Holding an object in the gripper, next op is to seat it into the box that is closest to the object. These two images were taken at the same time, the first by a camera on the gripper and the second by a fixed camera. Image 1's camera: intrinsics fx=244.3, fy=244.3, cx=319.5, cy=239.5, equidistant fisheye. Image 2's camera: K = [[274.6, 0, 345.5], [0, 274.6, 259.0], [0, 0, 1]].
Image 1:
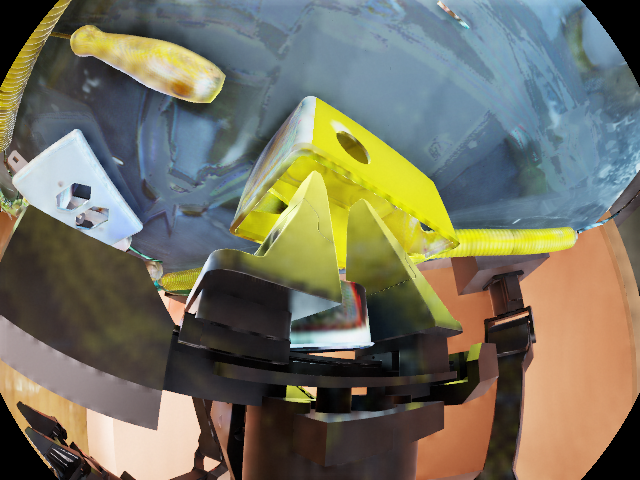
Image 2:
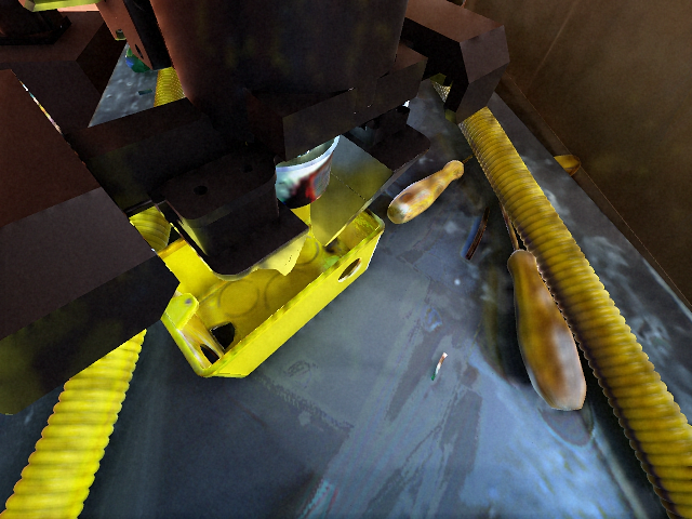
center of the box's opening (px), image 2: [267, 245]
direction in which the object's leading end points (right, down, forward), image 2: [-0.04, 0.46, 0.89]
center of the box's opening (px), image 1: [355, 239]

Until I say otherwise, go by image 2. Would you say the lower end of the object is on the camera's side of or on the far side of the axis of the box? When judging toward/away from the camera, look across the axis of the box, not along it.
far side

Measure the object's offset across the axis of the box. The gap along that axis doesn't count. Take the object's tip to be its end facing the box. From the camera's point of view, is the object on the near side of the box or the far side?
The far side.
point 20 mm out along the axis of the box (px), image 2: [257, 220]

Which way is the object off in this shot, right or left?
It's off to the right.
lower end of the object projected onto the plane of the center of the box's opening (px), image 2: [295, 220]
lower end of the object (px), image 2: [285, 174]
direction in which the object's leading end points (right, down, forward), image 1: [-0.05, -0.87, 0.49]
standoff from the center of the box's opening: 31.8 mm
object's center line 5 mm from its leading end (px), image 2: [283, 165]
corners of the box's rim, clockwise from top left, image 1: [298, 151], [456, 245], [379, 277], [233, 232]
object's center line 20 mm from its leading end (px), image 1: [321, 344]

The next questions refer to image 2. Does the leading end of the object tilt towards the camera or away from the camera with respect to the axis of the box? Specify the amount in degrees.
away, 3.2 degrees

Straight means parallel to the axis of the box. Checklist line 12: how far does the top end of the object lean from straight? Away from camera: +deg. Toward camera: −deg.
-3.2°
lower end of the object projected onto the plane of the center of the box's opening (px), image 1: [319, 229]
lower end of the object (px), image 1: [319, 295]
